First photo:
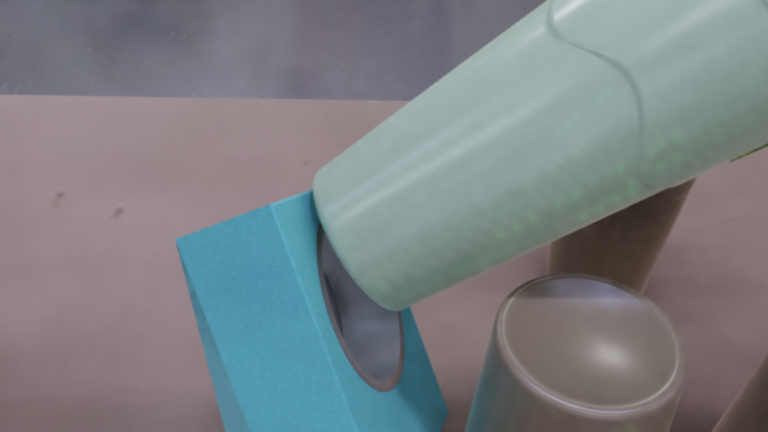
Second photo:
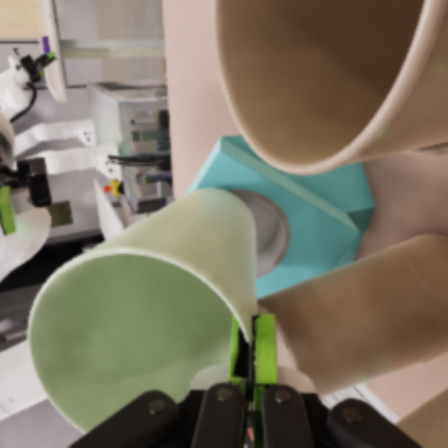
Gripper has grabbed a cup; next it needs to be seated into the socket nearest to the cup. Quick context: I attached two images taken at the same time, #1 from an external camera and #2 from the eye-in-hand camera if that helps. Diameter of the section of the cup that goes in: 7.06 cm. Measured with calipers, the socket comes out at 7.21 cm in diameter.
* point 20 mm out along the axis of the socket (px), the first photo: (407, 282)
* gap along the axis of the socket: 7.0 mm
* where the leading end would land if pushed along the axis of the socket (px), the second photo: (212, 226)
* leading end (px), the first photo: (359, 240)
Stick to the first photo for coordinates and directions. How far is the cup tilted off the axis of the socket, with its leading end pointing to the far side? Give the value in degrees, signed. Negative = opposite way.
-1
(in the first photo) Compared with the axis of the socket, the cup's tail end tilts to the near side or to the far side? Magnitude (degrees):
1° to the far side
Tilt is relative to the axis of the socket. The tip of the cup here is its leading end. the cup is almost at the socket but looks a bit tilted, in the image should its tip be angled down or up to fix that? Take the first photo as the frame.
its tip should be angled up.
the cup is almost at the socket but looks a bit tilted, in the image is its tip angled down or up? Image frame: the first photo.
its tip is angled down.
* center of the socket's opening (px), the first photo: (364, 295)
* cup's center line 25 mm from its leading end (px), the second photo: (205, 241)
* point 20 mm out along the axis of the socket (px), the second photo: (239, 250)
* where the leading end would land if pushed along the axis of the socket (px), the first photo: (344, 245)
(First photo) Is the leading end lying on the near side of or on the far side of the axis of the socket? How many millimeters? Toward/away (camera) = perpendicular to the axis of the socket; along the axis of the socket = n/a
5.3 mm to the near side
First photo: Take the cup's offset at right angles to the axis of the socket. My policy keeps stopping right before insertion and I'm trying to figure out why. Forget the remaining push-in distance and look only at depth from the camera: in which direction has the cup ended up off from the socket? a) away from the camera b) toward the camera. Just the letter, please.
b
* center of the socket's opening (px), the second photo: (238, 238)
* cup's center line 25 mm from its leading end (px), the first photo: (409, 210)
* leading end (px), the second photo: (212, 230)
